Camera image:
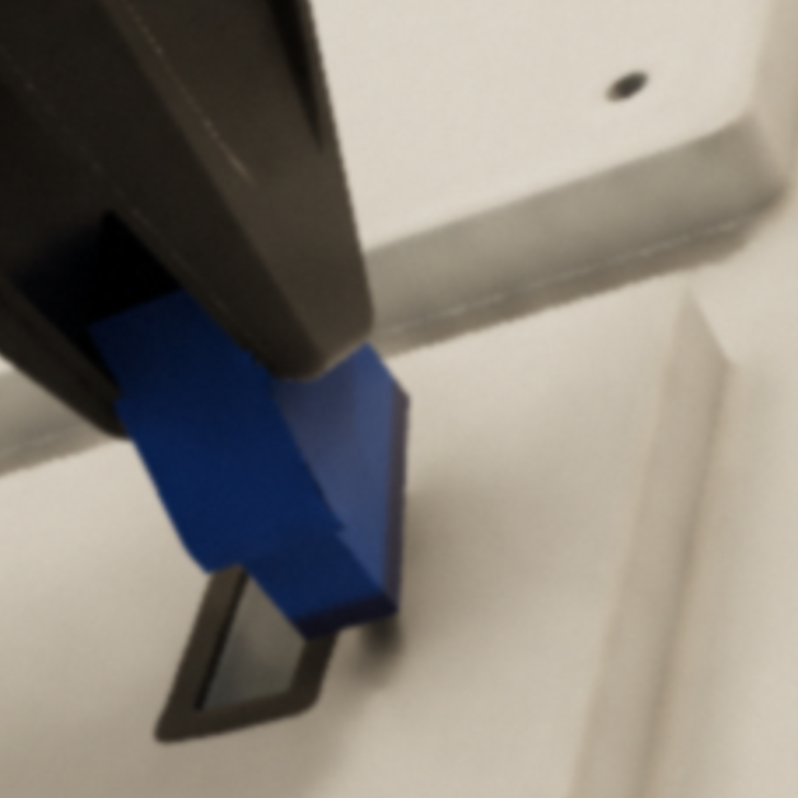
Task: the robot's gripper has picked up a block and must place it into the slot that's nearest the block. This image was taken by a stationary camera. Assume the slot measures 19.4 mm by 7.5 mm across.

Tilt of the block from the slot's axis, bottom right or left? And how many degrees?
right, 4°
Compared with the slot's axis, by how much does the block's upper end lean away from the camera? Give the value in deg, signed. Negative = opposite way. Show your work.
If it were straight, the block would be seen about 58° from end-on
It's seen about 49° from end-on
Its upper end leans 58 - 49 = 9° toward the camera, so its bottom points away from the camera
=> -9
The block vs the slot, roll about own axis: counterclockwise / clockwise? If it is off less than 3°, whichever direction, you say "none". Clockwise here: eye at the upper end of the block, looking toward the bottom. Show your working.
Across its bottom, its midline runs from (312, 531) to (405, 501)
Matched to the slot, that would run from (312, 527) to (404, 505)
So it's rolled about 6° counterclockwise
=> counterclockwise
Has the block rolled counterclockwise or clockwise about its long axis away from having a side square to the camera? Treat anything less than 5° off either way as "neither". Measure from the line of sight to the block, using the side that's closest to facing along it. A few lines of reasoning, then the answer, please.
Across its bottom, its midline runs from (312, 531) to (405, 501)
Square to the camera, that would run from (316, 548) to (400, 484)
So it's rolled about 29° clockwise
=> clockwise
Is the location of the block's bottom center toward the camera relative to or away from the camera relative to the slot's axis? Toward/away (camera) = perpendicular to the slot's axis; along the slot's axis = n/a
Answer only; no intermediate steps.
toward
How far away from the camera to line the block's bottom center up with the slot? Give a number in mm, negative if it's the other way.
4.3
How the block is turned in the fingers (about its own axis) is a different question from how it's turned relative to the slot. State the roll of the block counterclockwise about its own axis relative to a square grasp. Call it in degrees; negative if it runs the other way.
0
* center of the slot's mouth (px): (273, 599)
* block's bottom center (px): (358, 516)
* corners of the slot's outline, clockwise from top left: (259, 515), (354, 489), (289, 691), (189, 713)
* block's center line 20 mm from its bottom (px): (201, 314)
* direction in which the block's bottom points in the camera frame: [0.59, 0.55, 0.59]
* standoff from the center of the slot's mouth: 4.5 mm
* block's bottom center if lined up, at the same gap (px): (241, 551)
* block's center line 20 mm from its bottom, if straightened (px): (205, 279)
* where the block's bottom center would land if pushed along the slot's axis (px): (390, 566)
